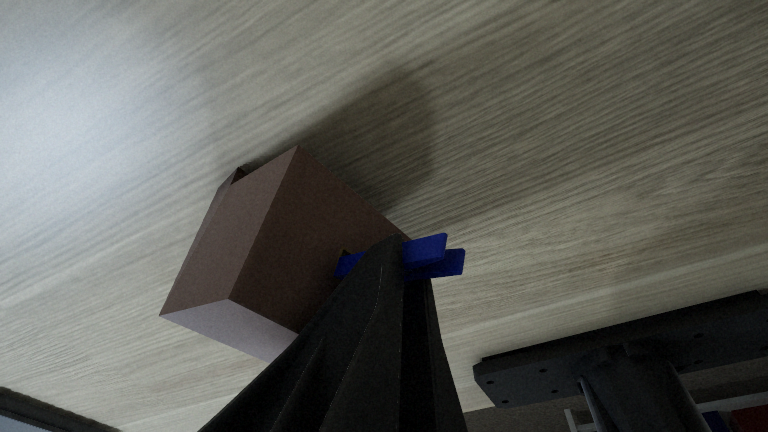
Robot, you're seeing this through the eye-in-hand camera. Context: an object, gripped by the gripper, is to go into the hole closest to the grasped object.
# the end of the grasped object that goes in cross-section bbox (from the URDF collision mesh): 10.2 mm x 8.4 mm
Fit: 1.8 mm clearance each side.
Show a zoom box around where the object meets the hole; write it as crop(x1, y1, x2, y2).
crop(300, 180, 460, 340)
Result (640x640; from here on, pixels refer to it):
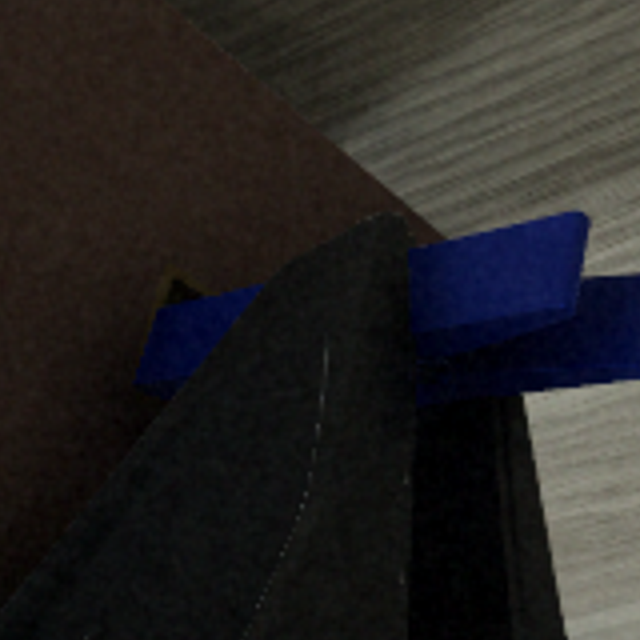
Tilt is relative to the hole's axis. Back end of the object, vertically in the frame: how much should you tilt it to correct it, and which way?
2°, up
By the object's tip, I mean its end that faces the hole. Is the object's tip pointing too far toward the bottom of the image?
No
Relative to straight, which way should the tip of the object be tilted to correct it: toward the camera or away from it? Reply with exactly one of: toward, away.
toward
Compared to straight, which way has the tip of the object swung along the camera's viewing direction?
Away from the camera
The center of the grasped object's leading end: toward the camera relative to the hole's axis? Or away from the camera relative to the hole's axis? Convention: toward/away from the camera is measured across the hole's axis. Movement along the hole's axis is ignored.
toward
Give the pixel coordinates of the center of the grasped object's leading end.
(180, 371)
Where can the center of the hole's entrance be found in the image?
(210, 366)
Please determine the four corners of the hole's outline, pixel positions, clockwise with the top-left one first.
(174, 272), (275, 344), (246, 460), (138, 390)
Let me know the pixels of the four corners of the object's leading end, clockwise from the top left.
(155, 306), (228, 356), (204, 435), (128, 386)
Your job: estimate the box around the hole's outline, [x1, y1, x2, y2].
[138, 272, 275, 460]
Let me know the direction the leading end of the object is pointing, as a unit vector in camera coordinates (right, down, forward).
[-0.73, 0.21, 0.65]
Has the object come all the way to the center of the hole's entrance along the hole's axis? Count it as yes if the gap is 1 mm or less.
no
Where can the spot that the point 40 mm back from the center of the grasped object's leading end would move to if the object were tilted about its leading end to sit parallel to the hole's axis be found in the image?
(562, 279)
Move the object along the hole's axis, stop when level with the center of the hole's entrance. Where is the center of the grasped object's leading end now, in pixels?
(157, 376)
